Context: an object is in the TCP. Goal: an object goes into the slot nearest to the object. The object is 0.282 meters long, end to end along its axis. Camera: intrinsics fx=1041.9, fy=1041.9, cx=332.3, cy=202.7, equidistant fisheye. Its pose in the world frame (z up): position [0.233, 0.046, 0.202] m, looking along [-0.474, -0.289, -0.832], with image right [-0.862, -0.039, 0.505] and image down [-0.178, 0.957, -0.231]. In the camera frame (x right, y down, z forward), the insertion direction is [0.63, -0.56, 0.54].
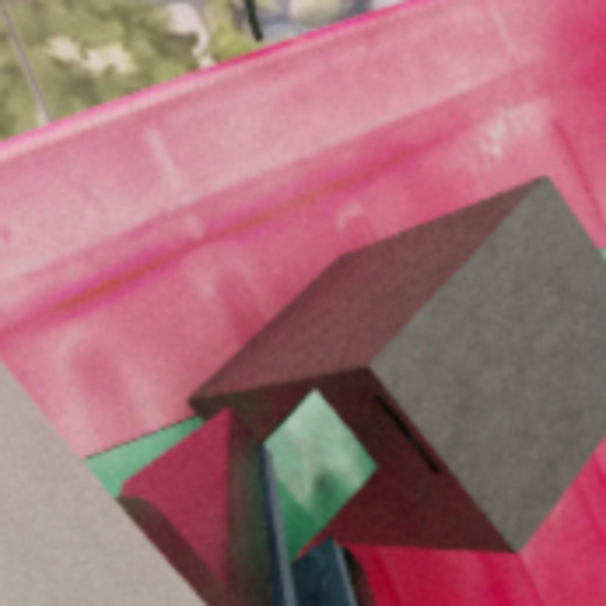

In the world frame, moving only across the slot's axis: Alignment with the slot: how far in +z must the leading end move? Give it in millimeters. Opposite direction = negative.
+0.6
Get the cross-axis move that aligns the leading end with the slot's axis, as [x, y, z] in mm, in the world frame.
[-5.8, 5.7, 0.6]
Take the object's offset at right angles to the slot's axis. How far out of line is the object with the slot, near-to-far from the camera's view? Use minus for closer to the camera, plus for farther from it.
-2.5 mm
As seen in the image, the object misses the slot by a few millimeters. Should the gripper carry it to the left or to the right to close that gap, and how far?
To the right, 7.8 mm
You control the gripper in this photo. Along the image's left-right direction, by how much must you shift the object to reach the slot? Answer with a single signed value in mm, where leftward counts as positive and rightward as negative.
-7.8 mm
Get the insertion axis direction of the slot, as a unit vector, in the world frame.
[-0.70, -0.72, 0.00]
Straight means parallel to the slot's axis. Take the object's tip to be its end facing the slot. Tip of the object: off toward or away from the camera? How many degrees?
Away, 4°
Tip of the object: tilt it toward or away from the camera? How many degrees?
Toward, 4°
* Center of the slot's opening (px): (408, 435)
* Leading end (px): (345, 428)
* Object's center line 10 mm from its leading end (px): (304, 473)
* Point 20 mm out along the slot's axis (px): (326, 526)
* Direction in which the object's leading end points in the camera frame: [0.59, -0.54, 0.60]
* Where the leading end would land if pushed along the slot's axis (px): (376, 396)
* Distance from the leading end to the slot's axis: 8.2 mm
